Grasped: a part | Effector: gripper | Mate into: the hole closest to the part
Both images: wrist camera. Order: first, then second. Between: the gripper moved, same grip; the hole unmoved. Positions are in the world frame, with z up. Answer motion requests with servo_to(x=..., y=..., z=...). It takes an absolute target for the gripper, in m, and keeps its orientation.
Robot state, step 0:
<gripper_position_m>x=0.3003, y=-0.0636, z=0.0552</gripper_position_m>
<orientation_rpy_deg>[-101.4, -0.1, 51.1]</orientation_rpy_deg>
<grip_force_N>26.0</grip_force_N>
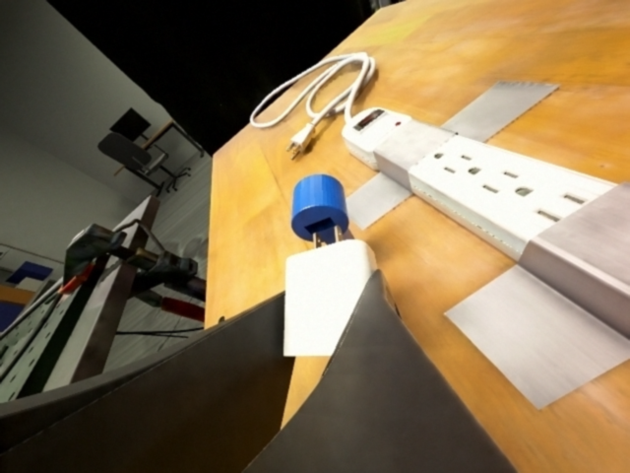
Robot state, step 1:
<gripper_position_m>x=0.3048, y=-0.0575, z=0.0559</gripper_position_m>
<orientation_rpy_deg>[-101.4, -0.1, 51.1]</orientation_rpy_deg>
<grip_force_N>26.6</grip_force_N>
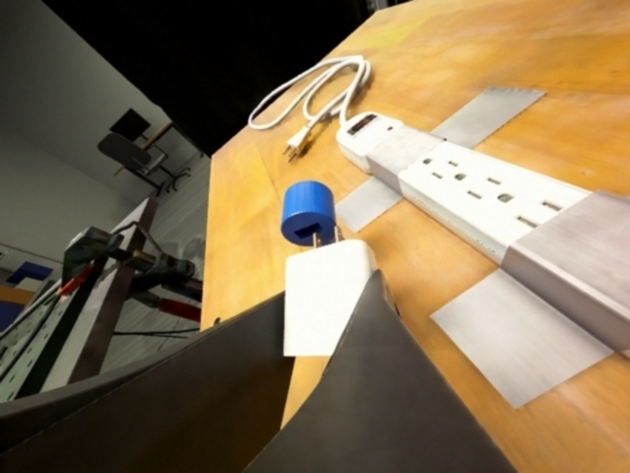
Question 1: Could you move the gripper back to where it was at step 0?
servo_to(x=0.3003, y=-0.0636, z=0.0552)
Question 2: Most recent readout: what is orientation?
[-101.4, -0.1, 51.1]
